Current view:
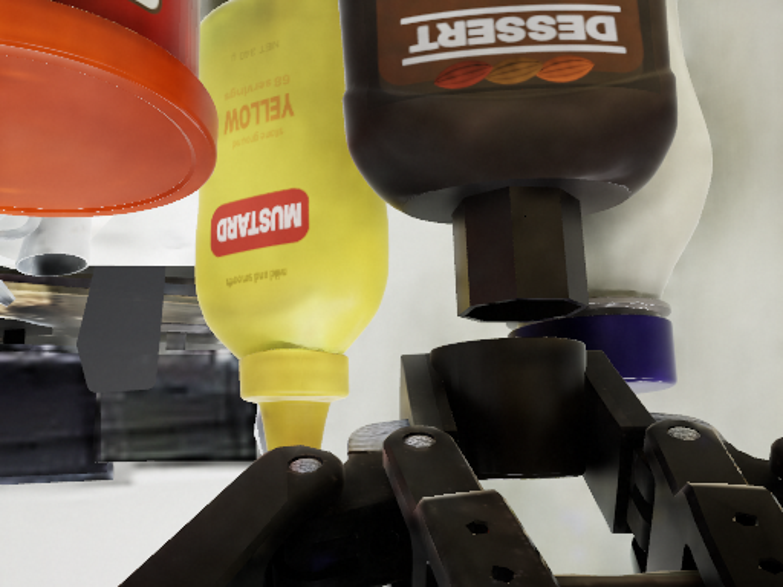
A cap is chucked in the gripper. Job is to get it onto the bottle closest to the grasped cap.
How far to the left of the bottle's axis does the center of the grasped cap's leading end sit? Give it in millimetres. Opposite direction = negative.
3.7
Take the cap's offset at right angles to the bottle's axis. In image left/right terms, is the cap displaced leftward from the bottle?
Yes
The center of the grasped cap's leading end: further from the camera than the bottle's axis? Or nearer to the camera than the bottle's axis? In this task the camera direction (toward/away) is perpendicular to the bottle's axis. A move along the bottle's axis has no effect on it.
Further
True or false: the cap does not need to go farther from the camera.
True
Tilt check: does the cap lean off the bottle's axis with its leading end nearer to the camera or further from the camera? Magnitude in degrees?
Nearer, 1 deg
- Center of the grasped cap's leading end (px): (506, 348)
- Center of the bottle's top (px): (522, 311)
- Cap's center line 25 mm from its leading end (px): (513, 471)
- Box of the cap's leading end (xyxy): [430, 336, 585, 358]
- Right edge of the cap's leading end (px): (585, 344)
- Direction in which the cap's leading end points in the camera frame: [-0.03, -0.98, 0.21]
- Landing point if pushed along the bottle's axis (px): (504, 317)
